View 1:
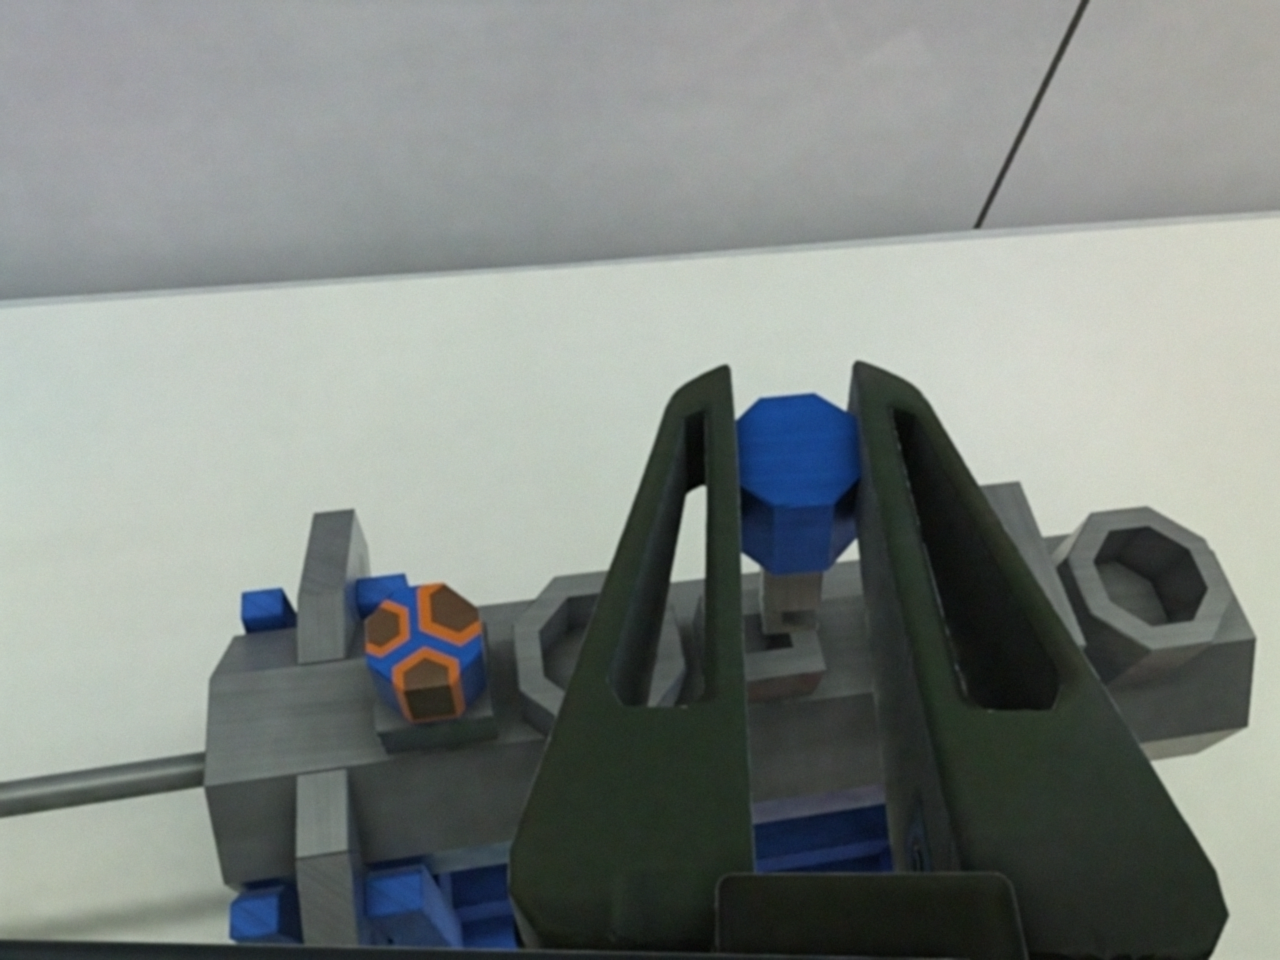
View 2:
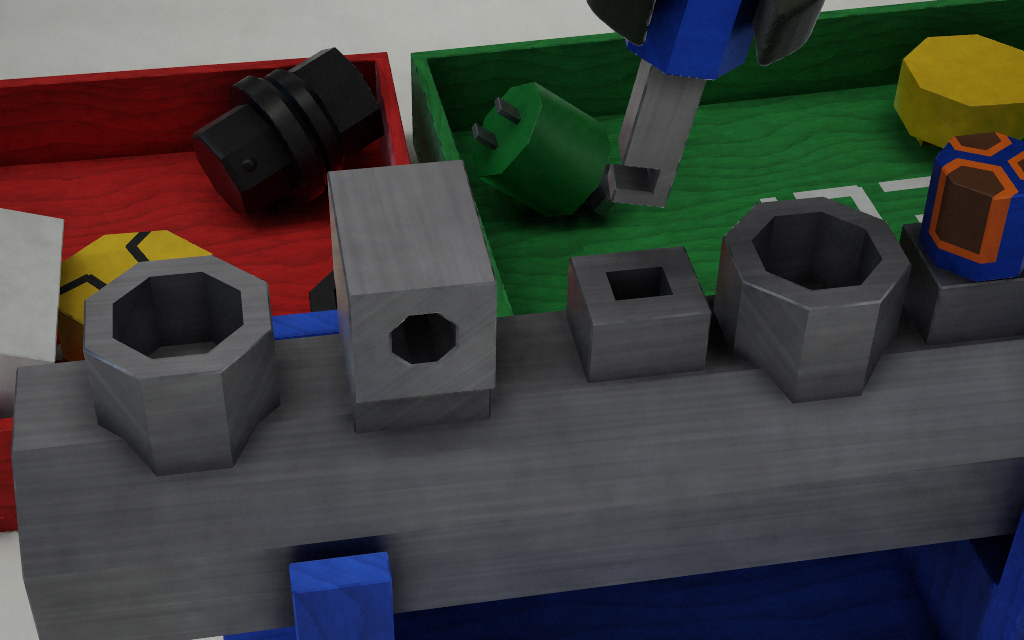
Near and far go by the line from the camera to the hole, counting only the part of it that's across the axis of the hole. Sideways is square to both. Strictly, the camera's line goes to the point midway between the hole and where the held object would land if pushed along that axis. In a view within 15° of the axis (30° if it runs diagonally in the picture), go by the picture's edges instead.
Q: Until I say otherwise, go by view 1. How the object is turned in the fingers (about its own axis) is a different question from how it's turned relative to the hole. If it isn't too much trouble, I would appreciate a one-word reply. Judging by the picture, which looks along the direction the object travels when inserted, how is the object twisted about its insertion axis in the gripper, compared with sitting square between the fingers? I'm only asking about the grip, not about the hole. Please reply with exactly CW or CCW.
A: CCW

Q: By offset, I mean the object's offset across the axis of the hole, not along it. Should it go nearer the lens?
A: No

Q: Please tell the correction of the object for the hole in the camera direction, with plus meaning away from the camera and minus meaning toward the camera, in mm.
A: +2 mm

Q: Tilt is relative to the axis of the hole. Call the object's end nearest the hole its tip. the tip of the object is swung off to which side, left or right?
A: right

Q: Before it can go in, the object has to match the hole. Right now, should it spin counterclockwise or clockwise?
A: counterclockwise

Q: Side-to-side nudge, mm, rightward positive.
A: -3 mm

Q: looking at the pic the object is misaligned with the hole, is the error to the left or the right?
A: to the right

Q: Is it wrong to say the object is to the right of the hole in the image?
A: No
